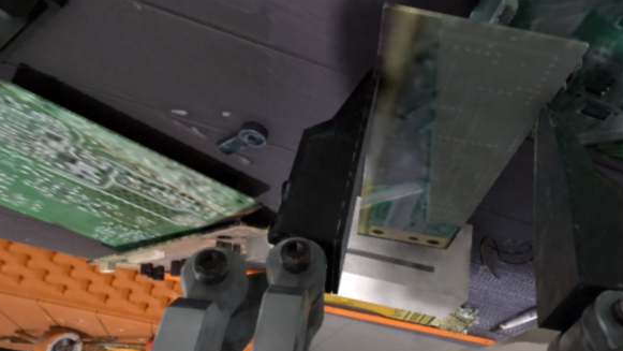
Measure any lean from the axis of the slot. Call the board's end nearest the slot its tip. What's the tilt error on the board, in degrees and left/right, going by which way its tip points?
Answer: 9° right
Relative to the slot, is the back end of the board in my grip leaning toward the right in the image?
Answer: No
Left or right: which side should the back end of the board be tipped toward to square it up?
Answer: Right
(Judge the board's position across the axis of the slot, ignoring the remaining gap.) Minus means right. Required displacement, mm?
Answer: 2 mm
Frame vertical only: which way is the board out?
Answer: Toward the top
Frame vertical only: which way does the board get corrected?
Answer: Toward the bottom
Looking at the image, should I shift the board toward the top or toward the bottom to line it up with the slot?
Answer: Shift it toward the bottom of the image.
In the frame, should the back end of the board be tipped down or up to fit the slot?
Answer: up
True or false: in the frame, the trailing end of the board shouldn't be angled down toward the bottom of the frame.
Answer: True
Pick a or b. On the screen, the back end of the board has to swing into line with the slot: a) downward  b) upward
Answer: b
